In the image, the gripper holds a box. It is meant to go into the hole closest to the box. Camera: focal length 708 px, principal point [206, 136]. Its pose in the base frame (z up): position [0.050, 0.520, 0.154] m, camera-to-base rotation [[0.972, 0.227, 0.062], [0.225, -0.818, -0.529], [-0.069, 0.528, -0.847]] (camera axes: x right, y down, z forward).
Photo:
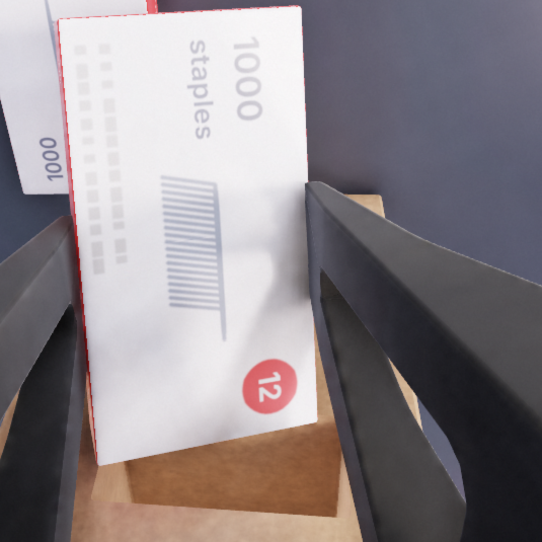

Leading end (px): [202, 423]
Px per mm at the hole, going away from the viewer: 5.3
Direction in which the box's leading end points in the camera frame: [0.06, 0.99, 0.15]
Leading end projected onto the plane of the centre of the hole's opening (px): [204, 451]
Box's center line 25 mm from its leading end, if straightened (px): [193, 316]

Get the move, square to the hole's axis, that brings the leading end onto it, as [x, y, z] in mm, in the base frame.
[3.0, 0.9, 0.8]

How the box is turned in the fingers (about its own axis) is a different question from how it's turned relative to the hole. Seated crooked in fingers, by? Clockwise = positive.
-13°

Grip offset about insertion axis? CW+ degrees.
-13°

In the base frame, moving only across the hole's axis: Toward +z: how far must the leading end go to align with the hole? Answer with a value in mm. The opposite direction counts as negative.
0.8

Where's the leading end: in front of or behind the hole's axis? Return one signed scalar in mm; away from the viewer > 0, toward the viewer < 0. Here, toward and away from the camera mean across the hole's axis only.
1.2

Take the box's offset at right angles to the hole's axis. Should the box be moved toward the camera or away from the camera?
toward the camera

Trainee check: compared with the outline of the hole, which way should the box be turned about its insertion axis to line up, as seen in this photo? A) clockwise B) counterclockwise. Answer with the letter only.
A

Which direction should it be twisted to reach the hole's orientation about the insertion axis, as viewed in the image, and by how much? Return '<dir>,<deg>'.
clockwise,21

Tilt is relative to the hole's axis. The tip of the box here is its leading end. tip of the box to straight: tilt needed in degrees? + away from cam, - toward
+23°

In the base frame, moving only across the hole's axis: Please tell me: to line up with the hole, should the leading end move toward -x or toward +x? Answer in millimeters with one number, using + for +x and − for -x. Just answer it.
3.0
